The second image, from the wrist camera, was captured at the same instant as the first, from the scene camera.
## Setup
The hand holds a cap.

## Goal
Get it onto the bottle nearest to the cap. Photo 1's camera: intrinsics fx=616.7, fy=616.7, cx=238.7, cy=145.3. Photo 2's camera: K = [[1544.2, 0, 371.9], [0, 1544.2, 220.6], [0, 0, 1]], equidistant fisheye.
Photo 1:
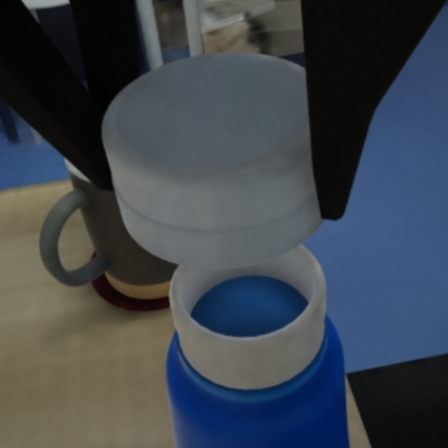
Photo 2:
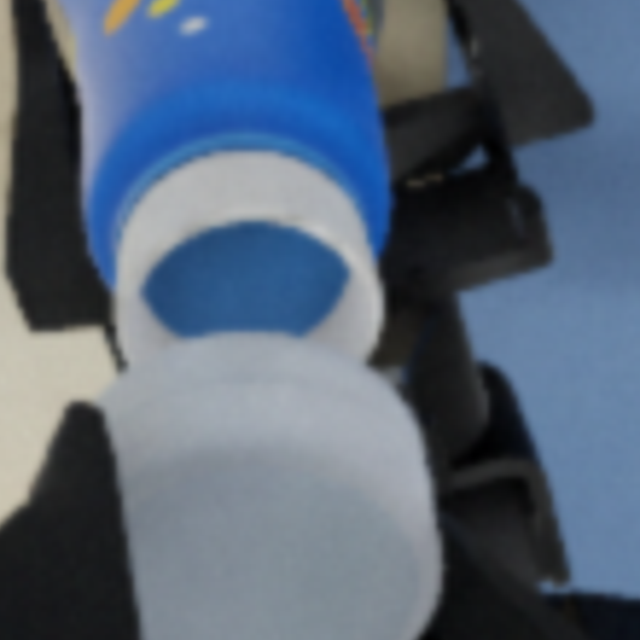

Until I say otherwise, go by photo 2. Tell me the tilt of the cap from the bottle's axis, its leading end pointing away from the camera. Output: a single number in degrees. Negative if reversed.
-0.6
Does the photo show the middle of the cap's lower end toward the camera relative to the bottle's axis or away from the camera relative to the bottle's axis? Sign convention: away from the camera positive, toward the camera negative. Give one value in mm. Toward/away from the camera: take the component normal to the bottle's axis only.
2.2
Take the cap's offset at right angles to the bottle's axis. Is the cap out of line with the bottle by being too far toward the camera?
No
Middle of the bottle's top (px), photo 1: (246, 280)
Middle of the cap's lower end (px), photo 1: (227, 191)
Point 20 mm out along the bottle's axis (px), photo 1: (240, 214)
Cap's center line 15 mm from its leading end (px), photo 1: (219, 127)
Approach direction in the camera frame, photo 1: [0.07, 0.81, 0.58]
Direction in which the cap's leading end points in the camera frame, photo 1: [0.09, 0.80, 0.60]
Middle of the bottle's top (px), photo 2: (249, 322)
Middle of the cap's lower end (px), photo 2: (246, 474)
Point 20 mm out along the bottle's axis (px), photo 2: (259, 413)
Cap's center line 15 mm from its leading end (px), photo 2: (252, 562)
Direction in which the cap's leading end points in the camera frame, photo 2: [-0.11, -0.50, 0.86]
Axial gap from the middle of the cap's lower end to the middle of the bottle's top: 28.6 mm
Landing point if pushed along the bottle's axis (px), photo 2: (233, 338)
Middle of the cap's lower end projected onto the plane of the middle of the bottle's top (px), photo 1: (238, 290)
